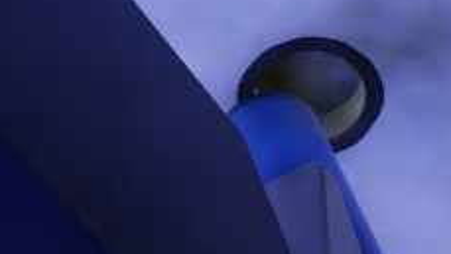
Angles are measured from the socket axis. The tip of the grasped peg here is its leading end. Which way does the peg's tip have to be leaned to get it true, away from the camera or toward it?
Toward
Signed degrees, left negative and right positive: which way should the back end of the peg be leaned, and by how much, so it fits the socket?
-10°
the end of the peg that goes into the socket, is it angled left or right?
left
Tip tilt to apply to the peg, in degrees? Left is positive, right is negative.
-10°
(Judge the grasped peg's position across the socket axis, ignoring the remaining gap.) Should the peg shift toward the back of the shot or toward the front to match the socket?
Toward the front
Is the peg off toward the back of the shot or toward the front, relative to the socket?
Toward the back
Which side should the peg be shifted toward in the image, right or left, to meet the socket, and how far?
Right, 6.7 mm
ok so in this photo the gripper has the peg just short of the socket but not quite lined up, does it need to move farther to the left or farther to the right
farther to the right
